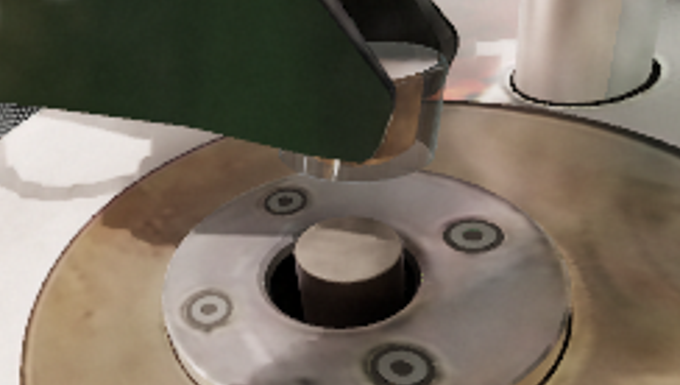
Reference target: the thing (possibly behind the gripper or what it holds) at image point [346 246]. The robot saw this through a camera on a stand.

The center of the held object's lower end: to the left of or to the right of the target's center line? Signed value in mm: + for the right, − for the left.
3
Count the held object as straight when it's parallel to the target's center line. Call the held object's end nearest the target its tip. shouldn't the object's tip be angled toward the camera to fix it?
no
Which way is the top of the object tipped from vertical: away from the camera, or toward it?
away
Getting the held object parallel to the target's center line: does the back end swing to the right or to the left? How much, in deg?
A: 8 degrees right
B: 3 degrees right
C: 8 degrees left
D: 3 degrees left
C
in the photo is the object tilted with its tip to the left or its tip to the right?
left
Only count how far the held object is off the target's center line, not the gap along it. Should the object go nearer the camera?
Yes
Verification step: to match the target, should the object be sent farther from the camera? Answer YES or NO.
NO
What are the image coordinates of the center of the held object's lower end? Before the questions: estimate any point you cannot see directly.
(353, 154)
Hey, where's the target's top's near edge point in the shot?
(349, 281)
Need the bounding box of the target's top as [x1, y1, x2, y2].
[293, 214, 403, 281]
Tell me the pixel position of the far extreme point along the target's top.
(343, 214)
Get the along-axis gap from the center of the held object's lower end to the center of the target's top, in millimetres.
17
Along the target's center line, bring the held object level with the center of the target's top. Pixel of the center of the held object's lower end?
(359, 222)
